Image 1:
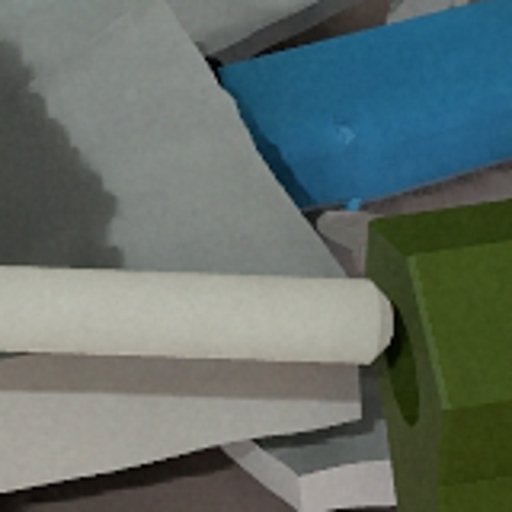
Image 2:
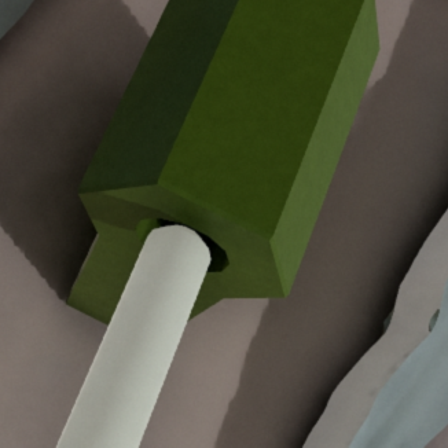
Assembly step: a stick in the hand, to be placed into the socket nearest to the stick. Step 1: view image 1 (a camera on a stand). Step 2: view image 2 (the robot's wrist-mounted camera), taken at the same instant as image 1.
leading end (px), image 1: (387, 322)
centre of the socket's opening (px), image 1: (400, 363)
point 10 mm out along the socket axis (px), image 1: (285, 380)
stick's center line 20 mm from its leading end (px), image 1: (154, 313)
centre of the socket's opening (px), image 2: (181, 246)
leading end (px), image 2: (183, 237)
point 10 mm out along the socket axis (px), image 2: (147, 327)
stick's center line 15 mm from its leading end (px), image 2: (134, 355)
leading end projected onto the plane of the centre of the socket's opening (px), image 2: (185, 232)
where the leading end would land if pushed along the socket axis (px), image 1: (393, 321)
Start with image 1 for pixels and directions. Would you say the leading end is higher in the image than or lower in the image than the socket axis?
higher
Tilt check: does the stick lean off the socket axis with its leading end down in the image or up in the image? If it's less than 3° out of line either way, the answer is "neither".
down
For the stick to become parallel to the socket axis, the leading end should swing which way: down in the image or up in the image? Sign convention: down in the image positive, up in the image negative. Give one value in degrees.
-10
